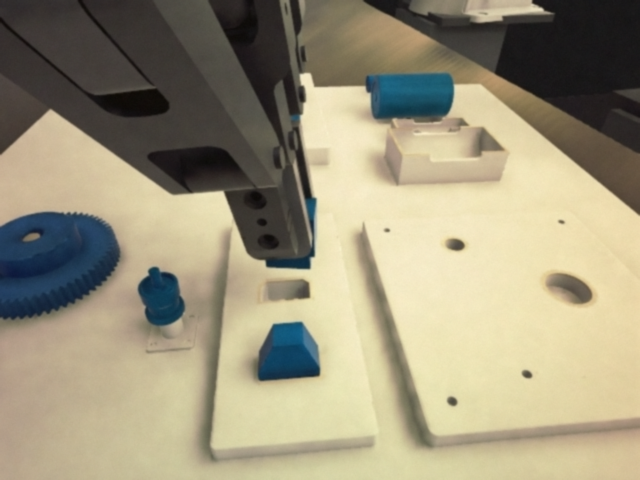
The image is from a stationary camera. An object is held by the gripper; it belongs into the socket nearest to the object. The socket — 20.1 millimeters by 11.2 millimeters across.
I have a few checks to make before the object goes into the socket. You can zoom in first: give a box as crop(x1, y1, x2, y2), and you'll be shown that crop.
crop(220, 220, 350, 350)
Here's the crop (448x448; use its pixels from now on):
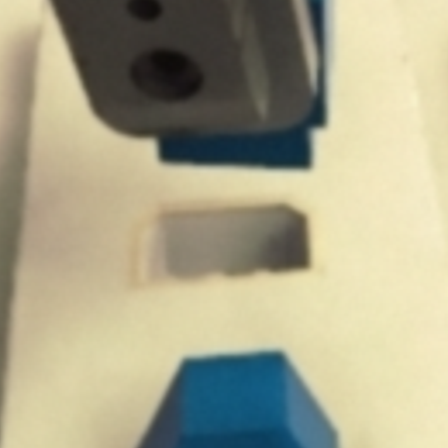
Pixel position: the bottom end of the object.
(239, 141)
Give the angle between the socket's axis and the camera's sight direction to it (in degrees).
44
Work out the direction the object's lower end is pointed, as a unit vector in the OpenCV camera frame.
[0.01, 0.73, 0.68]
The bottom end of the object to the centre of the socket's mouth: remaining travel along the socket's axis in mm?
17.3 mm
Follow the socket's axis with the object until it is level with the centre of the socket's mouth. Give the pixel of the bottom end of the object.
(244, 250)
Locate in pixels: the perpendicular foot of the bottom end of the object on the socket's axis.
(218, 130)
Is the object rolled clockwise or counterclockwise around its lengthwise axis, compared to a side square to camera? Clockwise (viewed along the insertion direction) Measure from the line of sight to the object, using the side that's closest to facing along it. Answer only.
Clockwise
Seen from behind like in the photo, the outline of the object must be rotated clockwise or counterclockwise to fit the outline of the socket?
counterclockwise
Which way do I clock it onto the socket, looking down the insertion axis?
Counterclockwise
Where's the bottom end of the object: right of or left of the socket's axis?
Right
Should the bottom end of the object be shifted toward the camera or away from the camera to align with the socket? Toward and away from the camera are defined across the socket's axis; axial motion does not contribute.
Away
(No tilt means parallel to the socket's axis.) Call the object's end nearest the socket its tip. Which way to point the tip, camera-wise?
Toward the camera.
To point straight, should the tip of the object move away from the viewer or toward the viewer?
toward
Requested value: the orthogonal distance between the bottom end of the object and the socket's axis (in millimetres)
3.0
